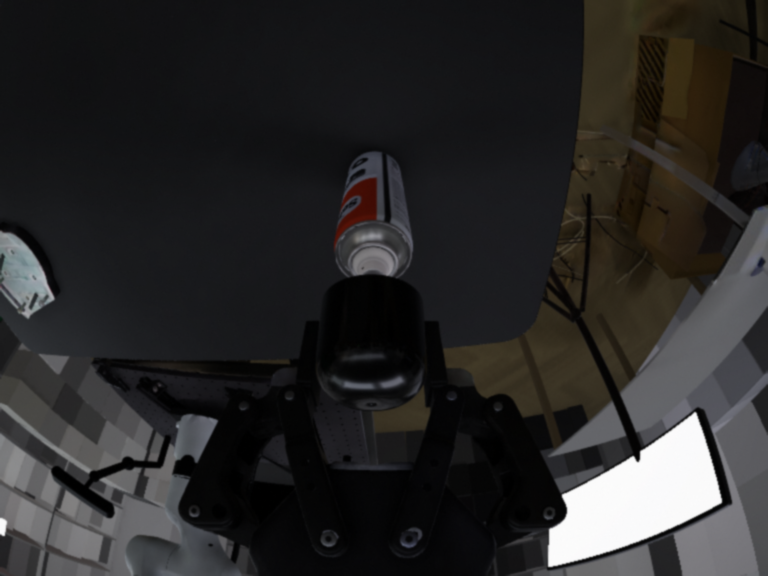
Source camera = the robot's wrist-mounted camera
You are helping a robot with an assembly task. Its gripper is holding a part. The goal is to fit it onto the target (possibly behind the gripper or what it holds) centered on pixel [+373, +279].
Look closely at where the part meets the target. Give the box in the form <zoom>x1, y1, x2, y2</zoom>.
<zoom>300, 210, 480, 390</zoom>
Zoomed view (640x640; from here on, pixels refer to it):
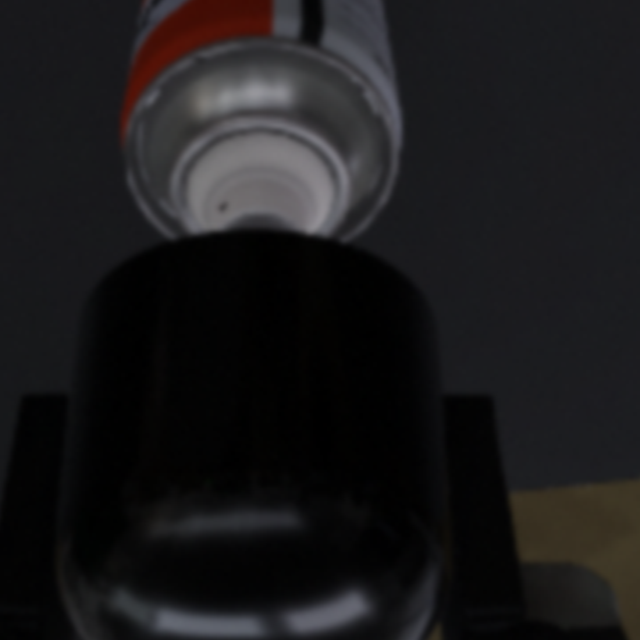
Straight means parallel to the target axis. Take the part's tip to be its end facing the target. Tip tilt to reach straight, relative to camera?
10.6° away from the camera.
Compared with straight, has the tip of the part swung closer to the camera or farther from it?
closer
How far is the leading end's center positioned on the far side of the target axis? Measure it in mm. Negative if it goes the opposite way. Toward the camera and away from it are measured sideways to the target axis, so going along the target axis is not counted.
-3.7
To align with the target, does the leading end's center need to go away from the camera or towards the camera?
Away
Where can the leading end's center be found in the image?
[257, 345]
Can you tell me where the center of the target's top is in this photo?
[259, 247]
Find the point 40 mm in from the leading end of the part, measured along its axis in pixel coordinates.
[253, 600]
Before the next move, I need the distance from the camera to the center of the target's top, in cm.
19.4 cm
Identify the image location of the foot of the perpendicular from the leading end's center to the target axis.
[258, 363]
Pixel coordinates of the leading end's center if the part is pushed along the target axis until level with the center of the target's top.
[258, 229]
